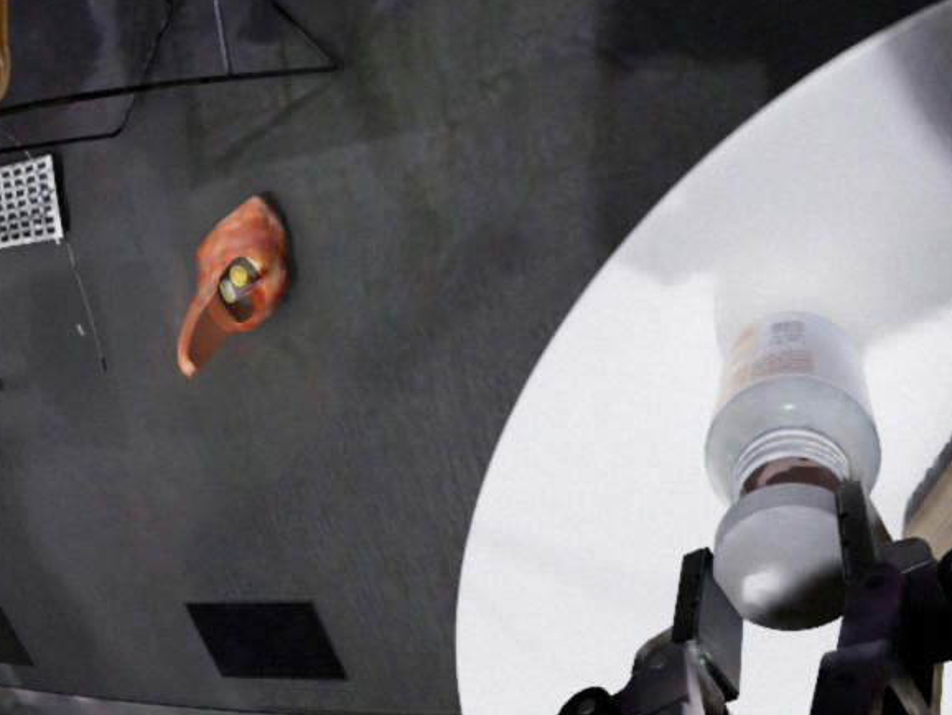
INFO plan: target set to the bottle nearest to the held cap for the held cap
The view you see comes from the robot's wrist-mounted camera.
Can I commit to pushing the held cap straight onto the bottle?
No. Move the held cap 3 mm away from the camera. Then push it straight on.
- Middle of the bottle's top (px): [792, 504]
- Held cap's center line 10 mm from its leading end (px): [791, 571]
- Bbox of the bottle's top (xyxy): [732, 450, 853, 553]
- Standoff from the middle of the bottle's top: 27 mm
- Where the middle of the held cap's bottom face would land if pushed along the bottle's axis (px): [791, 493]
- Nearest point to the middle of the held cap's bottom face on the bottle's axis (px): [792, 558]
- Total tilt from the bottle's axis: 1.7 degrees
